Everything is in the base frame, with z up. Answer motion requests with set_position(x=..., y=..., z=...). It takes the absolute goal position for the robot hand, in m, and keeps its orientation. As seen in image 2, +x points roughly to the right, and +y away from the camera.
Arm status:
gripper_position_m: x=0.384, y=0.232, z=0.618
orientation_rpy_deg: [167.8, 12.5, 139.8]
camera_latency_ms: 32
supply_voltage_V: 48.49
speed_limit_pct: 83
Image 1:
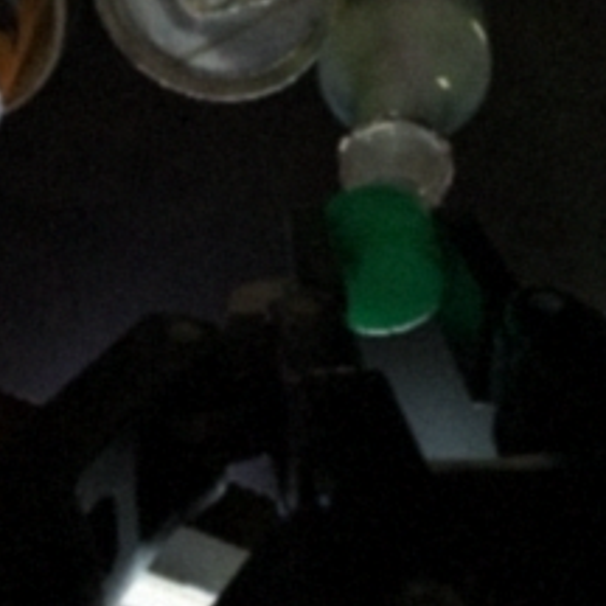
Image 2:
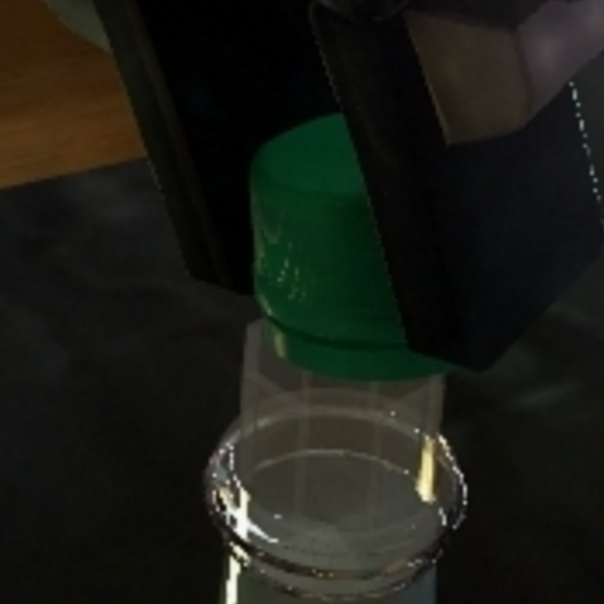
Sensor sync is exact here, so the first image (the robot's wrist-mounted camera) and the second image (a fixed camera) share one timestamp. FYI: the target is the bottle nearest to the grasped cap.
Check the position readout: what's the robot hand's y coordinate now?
0.232 m
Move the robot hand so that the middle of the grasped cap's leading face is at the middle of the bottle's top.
set_position(x=0.379, y=0.232, z=0.614)
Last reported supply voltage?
48.49 V
